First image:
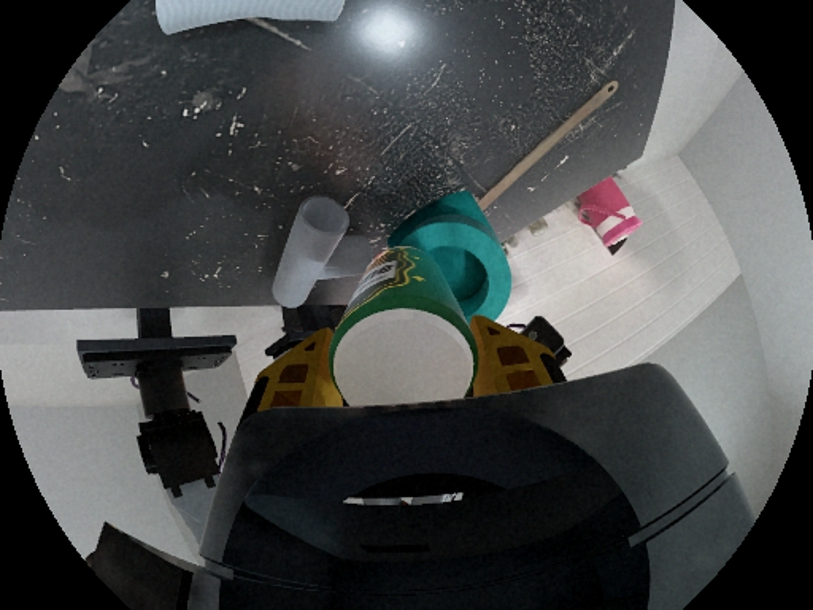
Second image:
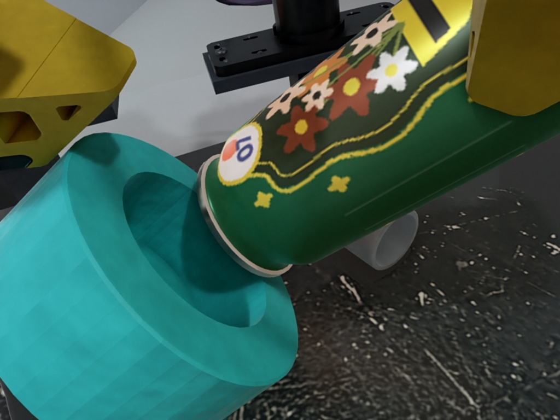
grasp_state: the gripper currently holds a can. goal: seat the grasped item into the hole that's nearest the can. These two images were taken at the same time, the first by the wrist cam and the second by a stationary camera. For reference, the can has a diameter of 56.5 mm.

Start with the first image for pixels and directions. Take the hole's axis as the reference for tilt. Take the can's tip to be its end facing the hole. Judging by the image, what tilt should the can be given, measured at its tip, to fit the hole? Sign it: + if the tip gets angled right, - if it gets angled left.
10°
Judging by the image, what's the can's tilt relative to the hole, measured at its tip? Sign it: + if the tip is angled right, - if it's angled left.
-10°
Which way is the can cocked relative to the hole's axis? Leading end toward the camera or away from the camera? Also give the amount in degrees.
10 degrees away
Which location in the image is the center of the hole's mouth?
(448, 284)
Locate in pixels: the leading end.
(403, 281)
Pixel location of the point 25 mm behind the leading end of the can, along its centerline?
(403, 291)
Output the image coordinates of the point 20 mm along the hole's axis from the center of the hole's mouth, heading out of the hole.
(446, 296)
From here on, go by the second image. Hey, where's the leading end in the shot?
(247, 215)
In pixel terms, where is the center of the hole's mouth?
(202, 244)
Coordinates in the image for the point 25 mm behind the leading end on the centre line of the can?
(297, 183)
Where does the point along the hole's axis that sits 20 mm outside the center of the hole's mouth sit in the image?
(247, 205)
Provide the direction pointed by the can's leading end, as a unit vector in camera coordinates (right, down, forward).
[-0.75, 0.47, 0.46]
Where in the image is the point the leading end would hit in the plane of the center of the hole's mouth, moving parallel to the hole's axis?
(235, 226)
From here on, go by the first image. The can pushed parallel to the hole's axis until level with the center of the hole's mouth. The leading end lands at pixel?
(405, 277)
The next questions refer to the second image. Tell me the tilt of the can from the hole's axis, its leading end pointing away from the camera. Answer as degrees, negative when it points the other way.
13
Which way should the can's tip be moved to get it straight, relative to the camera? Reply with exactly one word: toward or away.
toward
